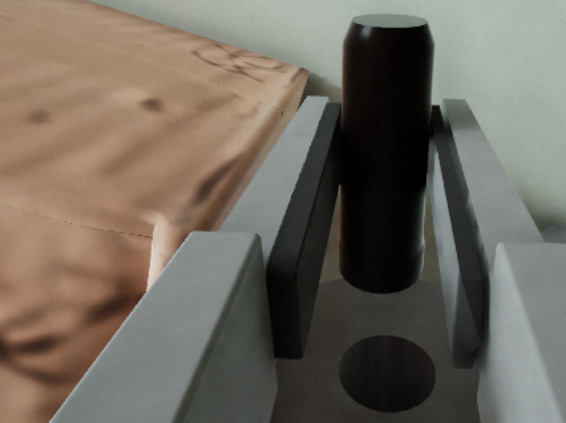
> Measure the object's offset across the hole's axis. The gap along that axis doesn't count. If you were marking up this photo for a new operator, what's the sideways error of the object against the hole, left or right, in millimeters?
Left, 2.2 mm

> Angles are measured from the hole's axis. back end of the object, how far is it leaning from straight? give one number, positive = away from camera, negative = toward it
-8°

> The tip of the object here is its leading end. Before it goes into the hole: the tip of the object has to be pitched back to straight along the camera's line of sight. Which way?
Toward the lens

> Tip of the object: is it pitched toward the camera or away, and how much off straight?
Away, 8°
